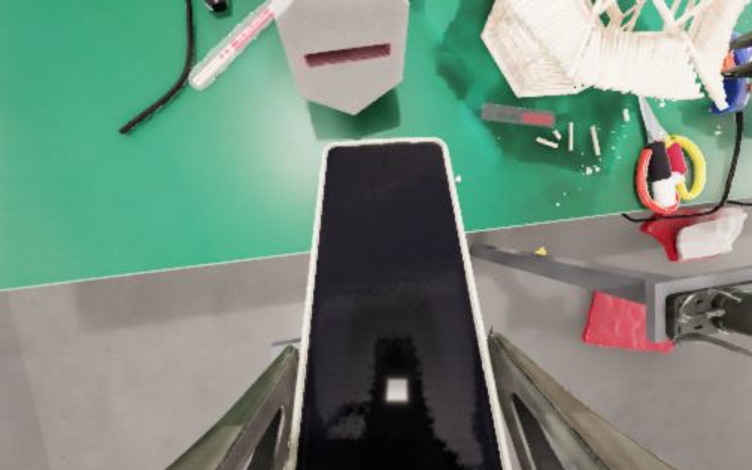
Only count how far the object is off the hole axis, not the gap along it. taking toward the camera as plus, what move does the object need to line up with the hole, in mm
-13 mm
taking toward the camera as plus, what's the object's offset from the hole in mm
+13 mm
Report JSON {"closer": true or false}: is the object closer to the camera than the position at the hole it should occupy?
{"closer": true}
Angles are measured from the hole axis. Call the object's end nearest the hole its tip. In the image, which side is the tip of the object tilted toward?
Right
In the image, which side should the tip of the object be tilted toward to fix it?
Left
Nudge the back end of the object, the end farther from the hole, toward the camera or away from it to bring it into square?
Away from it
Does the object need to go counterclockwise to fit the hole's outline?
No
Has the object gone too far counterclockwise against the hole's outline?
Yes
